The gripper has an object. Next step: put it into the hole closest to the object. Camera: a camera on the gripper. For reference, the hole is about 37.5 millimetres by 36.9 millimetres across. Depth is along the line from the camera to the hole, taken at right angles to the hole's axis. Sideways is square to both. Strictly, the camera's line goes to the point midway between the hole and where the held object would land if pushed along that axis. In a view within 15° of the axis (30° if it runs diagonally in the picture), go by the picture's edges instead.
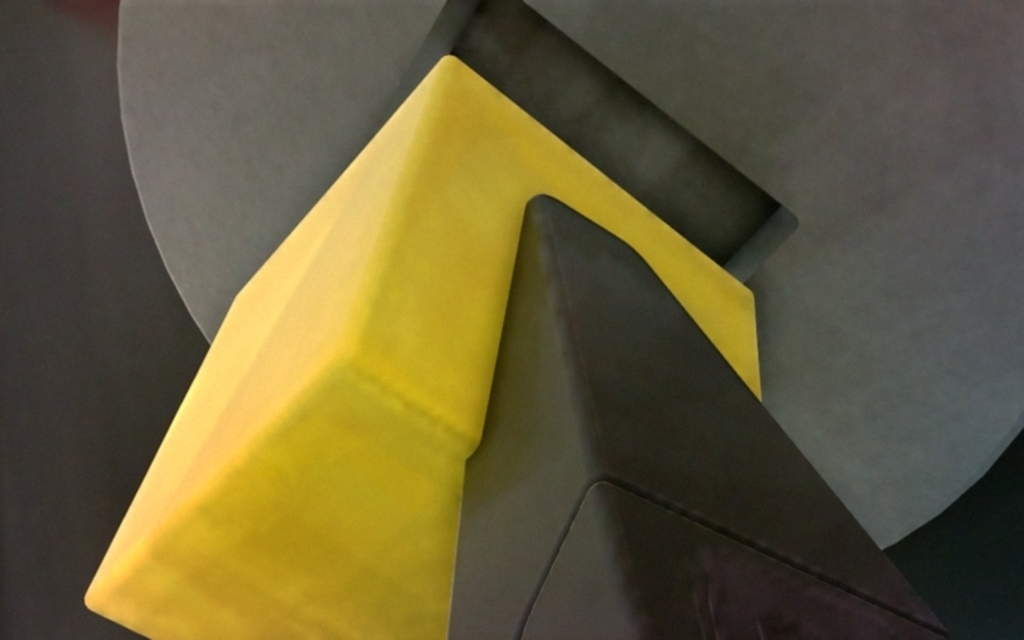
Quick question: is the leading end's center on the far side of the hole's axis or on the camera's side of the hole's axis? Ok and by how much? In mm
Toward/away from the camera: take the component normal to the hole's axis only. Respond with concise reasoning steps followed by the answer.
Leading end at (486, 291), hole at (530, 233)
Gap along the axis ≈ 8.9 mm
Pushed straight in, it lands at (520, 247)
Its miss has a component of 17.2 px away from the camera
Scale that way ≈ 8.36 px/mm
Offset = 17.2 / 8.36 = 2.1 mm
So: 2.1 mm to the far side

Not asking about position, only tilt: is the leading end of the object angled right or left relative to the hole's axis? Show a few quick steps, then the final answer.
Leading end at (486, 291)
30 mm back along its center line: (425, 562)
If it were straight, that would be at (322, 501)
The difference has a component of 120.2 px right
At about 14.15 px/mm, that's 120.2 / 14.15 = 8.5 mm
Its back end leans asin(8.5 / 30) = 16° that way, so its leading end points left
So: Left

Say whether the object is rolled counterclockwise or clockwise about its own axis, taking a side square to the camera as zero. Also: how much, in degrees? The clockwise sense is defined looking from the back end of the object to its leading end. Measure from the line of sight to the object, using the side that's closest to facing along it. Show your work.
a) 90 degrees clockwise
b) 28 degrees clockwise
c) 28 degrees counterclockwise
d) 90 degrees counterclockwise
Across its leading end, its midline runs from (330, 184) to (623, 386)
Square to the camera, that would run from (302, 250) to (667, 332)
So it's rolled about 28° clockwise
So: b

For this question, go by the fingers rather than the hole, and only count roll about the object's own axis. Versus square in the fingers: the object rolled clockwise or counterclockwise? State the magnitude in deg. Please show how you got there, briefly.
Across its leading end, its midline runs from (330, 184) to (623, 386)
Square in the fingers, that would run from (332, 182) to (621, 388)
So it's rolled about 1° counterclockwise
So: 1 degree counterclockwise

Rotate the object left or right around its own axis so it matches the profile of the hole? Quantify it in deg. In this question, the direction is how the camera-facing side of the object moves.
9 degrees left

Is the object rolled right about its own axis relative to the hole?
Yes

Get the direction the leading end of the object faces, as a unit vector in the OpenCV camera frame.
[0.12, -0.66, 0.74]

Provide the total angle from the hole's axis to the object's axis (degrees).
16
